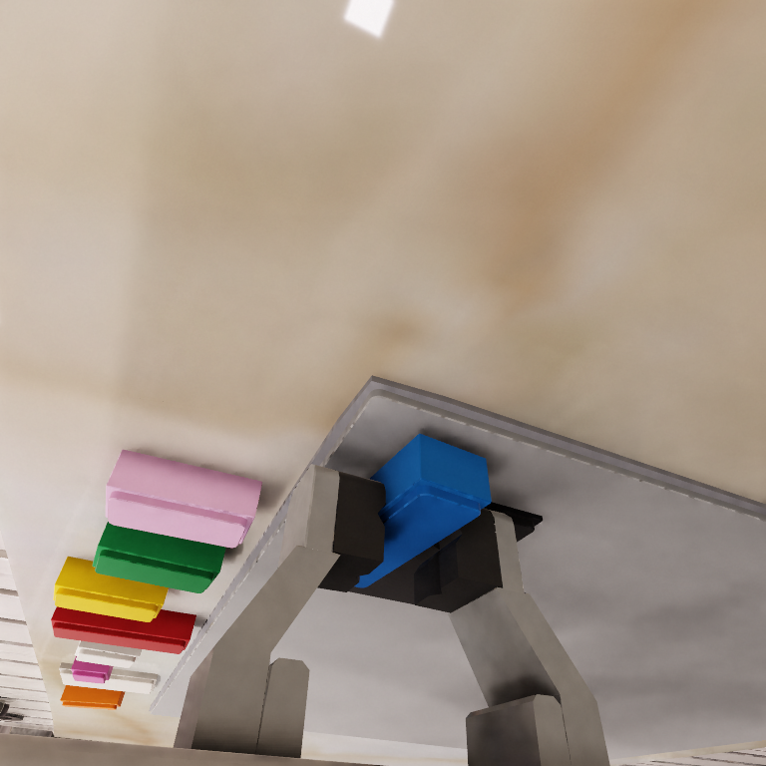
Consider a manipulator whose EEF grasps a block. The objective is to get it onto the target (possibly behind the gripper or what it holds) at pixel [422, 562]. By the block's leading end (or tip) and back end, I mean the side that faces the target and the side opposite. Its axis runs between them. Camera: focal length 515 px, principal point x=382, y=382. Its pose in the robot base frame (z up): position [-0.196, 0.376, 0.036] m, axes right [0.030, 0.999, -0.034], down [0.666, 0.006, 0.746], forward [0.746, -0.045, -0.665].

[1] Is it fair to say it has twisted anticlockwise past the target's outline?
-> No

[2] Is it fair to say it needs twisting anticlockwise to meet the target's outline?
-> Yes

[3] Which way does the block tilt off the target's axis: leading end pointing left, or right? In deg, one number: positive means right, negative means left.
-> -0.6

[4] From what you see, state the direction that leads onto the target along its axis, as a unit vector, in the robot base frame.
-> [0.00, 0.00, -1.00]

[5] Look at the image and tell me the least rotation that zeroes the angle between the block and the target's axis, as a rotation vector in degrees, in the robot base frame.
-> [1, 0, 0]

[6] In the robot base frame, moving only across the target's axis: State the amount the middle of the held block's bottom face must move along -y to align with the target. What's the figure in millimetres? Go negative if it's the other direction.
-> -8.2

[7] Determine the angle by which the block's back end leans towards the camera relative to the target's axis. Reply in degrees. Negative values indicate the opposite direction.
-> 0.1

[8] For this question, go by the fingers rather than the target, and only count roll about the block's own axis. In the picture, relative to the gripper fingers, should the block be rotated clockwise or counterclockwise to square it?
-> It should be rotated counterclockwise.

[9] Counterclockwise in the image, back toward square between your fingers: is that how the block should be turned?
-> Yes

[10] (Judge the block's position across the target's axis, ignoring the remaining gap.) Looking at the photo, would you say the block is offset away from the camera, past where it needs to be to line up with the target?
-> No
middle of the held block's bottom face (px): x=389, y=498
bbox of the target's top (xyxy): [330, 499, 539, 606]
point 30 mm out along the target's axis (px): x=424, y=688
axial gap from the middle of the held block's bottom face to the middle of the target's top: 0.3 mm
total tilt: 0.6°
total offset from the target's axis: 36.1 mm
